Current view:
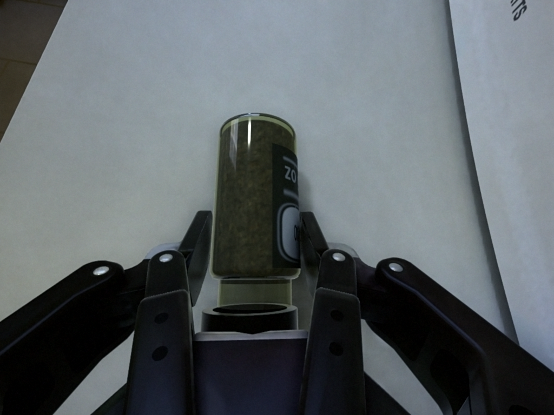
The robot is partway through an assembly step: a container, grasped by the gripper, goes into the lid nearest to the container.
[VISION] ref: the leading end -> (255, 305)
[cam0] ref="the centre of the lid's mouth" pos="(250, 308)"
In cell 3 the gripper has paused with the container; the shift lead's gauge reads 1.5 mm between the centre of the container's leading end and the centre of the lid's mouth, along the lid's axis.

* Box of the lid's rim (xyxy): [212, 303, 286, 313]
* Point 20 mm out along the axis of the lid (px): (250, 264)
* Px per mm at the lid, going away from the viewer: 0.3
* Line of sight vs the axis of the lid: 83°
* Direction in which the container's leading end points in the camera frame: [0.01, 0.96, -0.26]
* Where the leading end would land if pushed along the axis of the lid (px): (255, 308)
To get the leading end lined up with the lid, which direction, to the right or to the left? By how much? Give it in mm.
2.2 mm left
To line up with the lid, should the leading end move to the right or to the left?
Left
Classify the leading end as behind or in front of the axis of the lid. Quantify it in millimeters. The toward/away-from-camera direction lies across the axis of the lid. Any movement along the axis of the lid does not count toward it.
Hard to tell from this view: probably between 9.0 mm in front and 7.0 mm behind. A closer look or another angle would help.
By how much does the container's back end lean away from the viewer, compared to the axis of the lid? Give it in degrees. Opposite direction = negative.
0
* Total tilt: 1°
